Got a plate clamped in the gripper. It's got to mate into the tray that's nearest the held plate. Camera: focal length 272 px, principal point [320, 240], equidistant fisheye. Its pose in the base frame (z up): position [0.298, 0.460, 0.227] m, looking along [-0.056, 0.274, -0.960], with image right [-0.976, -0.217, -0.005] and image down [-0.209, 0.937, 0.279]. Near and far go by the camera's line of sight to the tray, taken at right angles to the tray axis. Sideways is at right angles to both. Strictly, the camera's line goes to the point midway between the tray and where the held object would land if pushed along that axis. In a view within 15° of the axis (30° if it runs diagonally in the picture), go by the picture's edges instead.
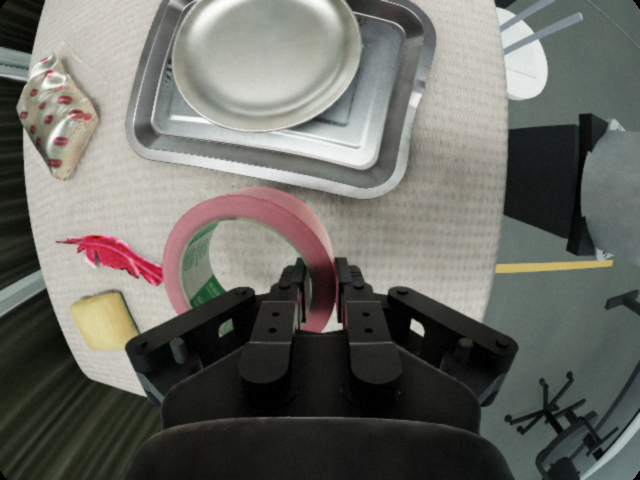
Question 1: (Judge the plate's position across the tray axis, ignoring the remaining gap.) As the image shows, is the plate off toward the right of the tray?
Yes
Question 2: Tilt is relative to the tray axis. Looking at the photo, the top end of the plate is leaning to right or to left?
right
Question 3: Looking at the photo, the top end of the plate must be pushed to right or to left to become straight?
left
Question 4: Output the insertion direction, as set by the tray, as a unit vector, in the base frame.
[0.00, 0.00, -1.00]
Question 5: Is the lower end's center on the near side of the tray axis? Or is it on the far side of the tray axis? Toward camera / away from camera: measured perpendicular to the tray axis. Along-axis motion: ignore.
far side
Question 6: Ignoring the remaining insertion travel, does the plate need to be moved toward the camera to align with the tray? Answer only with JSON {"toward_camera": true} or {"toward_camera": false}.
{"toward_camera": true}
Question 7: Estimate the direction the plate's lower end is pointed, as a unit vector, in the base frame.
[0.09, 0.02, -1.00]
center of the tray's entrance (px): [266, 62]
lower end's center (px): [265, 47]
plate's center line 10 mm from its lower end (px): [263, 41]
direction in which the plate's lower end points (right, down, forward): [-0.08, -0.28, 0.96]
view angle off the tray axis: 24.0°
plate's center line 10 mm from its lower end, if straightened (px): [262, 41]
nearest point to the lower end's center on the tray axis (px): [262, 55]
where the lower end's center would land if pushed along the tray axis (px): [269, 54]
